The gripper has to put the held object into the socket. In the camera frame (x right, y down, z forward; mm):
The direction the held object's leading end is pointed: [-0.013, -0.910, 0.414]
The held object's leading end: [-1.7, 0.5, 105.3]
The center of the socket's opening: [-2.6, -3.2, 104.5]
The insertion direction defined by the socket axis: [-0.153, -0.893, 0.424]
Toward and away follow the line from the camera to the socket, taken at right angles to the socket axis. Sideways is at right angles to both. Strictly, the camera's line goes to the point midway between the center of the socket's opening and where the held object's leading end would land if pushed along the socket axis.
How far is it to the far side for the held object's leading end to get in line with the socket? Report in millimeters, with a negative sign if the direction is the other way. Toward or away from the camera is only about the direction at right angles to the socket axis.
-2.3

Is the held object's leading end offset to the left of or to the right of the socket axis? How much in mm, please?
right, 0.4 mm

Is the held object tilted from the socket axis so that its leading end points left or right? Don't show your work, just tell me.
right
